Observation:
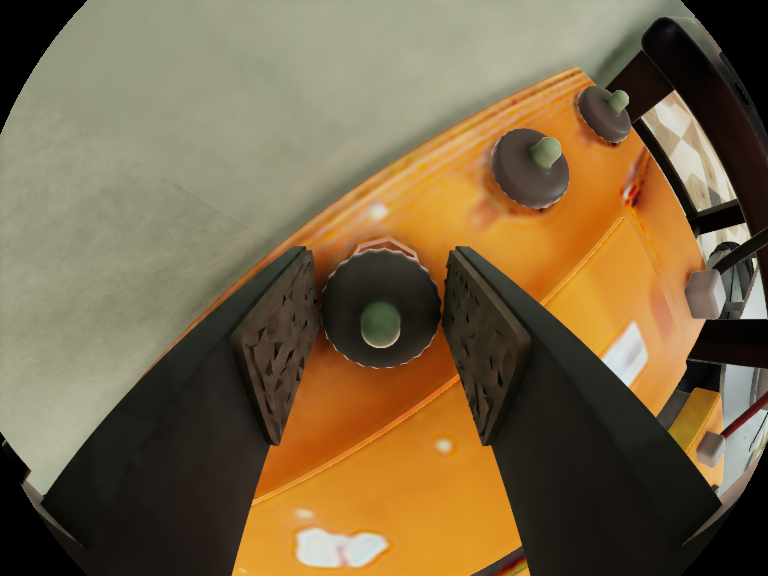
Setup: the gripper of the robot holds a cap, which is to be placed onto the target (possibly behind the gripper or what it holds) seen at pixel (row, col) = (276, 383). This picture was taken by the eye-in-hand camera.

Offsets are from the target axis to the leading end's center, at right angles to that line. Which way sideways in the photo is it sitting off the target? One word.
left

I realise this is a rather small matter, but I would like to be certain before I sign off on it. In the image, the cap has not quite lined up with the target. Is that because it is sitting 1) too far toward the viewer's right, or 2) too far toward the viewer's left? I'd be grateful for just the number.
2

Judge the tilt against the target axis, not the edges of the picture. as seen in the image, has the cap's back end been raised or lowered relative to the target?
it's been lowered.

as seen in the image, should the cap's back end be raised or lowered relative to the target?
it should be raised.

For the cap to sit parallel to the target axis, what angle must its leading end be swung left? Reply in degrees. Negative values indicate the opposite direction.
-1

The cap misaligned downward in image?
Yes
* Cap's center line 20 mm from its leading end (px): (380, 327)
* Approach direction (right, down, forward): [0.01, 0.07, 1.00]
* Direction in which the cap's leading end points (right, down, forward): [-0.01, -0.20, 0.98]

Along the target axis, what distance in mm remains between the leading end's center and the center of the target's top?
Hard to tell when looking along the axis: roughly 0 to 10 mm. A look from the side would help.
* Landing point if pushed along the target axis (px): (381, 305)
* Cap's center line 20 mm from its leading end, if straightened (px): (378, 305)
